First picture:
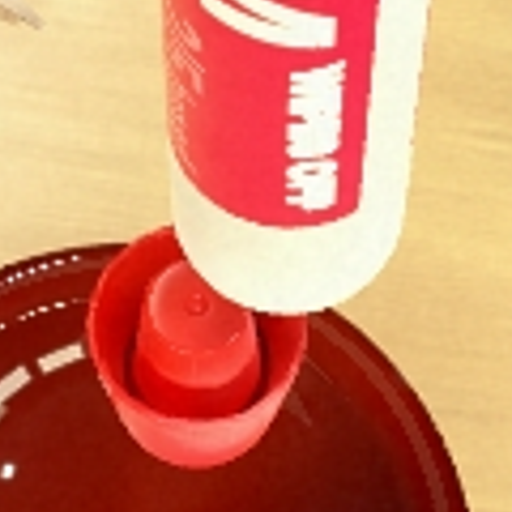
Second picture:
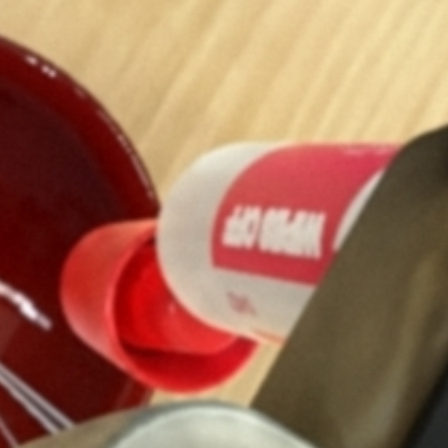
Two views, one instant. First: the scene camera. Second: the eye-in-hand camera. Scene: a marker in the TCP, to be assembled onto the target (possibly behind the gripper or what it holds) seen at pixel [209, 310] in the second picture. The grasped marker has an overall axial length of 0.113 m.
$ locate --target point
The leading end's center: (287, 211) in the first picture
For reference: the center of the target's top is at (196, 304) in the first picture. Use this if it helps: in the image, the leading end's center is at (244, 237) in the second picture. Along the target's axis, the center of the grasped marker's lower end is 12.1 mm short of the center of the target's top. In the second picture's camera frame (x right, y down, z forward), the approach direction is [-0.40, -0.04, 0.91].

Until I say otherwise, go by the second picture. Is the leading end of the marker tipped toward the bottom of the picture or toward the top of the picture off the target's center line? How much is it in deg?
1 deg up
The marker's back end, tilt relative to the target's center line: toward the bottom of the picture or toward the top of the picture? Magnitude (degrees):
1 deg down
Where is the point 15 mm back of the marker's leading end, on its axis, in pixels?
(299, 244)
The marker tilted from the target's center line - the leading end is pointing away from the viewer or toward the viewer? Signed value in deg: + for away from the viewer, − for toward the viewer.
+4
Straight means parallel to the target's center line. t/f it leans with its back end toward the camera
true
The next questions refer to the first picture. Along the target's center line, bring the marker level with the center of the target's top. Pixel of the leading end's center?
(280, 258)
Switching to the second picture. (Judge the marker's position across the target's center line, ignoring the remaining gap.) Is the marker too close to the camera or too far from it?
Too close
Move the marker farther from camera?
Yes
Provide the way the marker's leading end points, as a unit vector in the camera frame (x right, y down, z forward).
[-0.33, -0.05, 0.94]
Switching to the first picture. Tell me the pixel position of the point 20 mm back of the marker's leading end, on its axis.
(291, 100)
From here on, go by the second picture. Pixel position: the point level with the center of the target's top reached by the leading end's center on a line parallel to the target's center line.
(198, 232)
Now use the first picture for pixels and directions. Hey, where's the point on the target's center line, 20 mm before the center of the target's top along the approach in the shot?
(199, 226)
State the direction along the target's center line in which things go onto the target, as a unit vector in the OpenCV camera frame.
[0.06, 0.33, 0.94]
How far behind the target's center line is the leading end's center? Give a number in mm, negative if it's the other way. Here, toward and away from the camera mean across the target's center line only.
+4.7
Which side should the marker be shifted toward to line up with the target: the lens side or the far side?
the lens side
